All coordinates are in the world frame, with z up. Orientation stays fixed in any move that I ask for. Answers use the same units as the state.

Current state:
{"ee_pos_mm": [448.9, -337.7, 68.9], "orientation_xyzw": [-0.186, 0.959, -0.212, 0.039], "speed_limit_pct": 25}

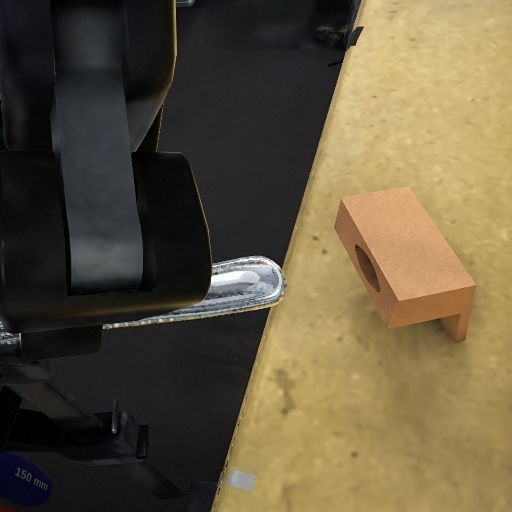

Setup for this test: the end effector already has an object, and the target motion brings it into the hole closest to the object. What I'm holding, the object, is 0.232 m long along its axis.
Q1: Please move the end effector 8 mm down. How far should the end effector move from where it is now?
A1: [0.0, 0.0, -8.0]
